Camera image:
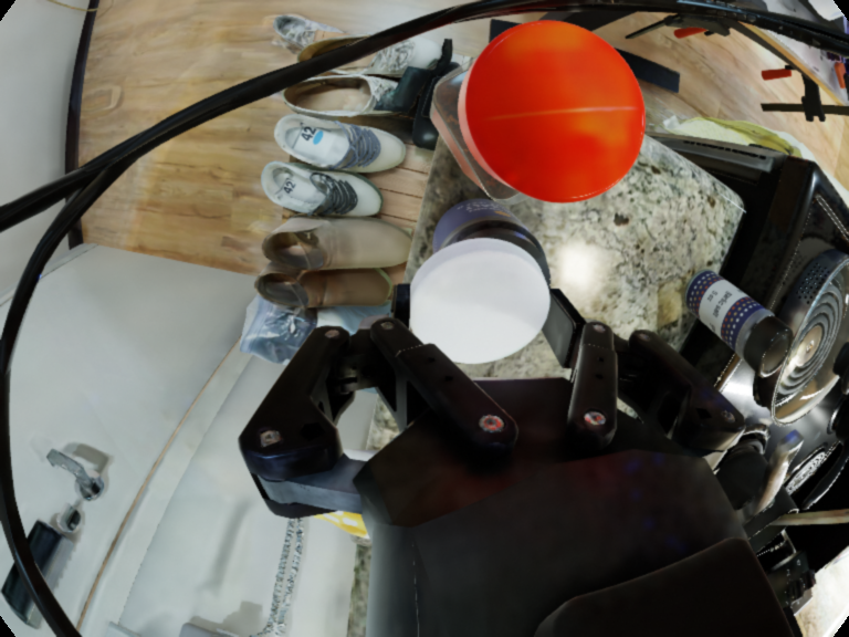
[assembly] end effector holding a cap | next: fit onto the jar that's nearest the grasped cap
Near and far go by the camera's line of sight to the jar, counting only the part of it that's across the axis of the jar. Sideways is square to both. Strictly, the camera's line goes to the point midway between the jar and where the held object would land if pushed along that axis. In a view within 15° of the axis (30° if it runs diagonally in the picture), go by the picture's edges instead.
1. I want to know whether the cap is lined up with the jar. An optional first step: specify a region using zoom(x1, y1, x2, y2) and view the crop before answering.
zoom(300, 140, 590, 430)
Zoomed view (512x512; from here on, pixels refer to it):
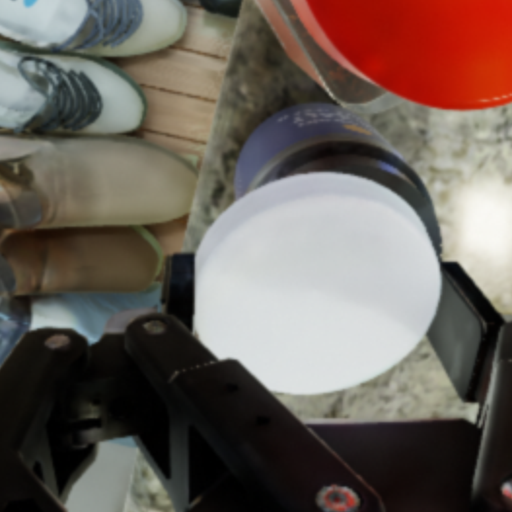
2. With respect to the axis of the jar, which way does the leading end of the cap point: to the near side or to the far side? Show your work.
If it were straight, the cap would be seen about 27° from end-on
It's seen about 39° from end-on
Its tail end leans 39 - 27 = 12° to the far side, so its leading end points to the near side
Answer: near side
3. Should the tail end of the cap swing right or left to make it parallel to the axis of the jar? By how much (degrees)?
right, 5 degrees
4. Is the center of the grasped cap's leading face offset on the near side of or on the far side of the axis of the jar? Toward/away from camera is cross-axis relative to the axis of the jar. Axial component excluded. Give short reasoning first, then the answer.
Leading end at (313, 281), jar at (349, 262)
Gap along the axis ≈ 14.4 mm
Pushed straight on, it lands at (306, 259)
Its miss has a component of 19.0 px to the near side
Scale that way ≈ 3.12 px/mm
Offset = 19.0 / 3.12 = 6.1 mm
Answer: near side
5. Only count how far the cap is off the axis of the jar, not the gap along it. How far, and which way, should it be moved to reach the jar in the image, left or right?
11.2 mm right
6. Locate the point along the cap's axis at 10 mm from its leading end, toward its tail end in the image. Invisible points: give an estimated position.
(318, 305)
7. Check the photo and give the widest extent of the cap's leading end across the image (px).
242 px
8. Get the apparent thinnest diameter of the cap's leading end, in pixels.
193 px
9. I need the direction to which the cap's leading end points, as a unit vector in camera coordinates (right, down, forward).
[-0.01, -0.66, 0.75]
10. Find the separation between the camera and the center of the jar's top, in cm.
18.4 cm
